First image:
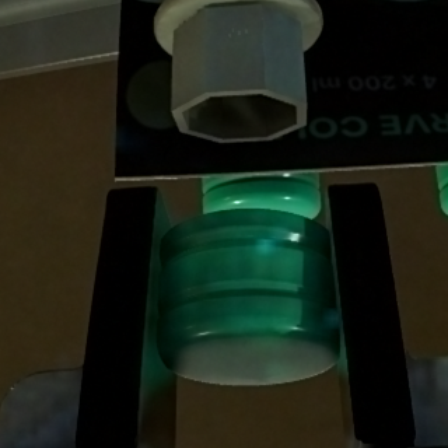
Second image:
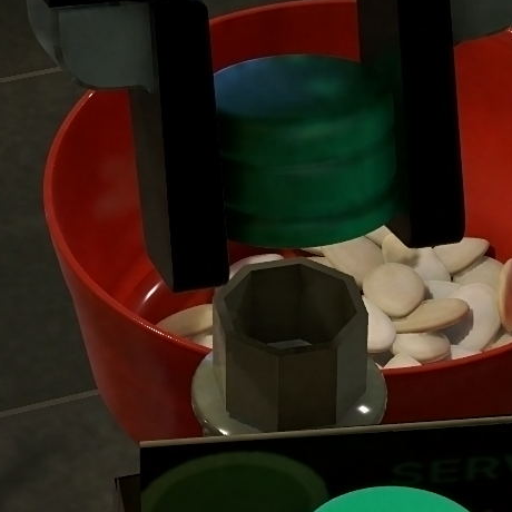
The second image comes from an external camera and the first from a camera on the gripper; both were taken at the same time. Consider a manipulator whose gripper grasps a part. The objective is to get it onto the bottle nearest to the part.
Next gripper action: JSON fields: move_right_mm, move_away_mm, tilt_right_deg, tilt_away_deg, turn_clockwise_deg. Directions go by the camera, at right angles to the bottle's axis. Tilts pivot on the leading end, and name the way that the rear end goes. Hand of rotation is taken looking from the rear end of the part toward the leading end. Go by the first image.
{"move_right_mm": -0.3, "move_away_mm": -3.8, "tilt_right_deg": 2, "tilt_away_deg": 15, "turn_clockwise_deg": 0}
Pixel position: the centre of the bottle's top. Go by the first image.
[240, 118]
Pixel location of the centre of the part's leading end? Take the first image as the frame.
[248, 250]
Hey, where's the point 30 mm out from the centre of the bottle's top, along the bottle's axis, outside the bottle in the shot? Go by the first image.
[249, 324]
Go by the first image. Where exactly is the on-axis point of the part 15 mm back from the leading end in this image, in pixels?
[249, 349]
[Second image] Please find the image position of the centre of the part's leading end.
[299, 210]
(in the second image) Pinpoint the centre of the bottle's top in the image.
[290, 305]
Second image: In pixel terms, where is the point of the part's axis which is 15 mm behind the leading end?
[291, 101]
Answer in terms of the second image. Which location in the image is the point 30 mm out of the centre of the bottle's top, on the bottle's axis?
[293, 123]
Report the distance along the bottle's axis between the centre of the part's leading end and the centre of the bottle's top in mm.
19 mm
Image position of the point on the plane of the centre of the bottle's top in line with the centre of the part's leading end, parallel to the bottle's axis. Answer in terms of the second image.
[297, 323]
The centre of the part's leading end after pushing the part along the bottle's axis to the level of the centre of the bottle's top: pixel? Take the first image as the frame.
[242, 128]
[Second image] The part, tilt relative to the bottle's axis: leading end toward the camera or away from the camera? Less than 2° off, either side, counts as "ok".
toward
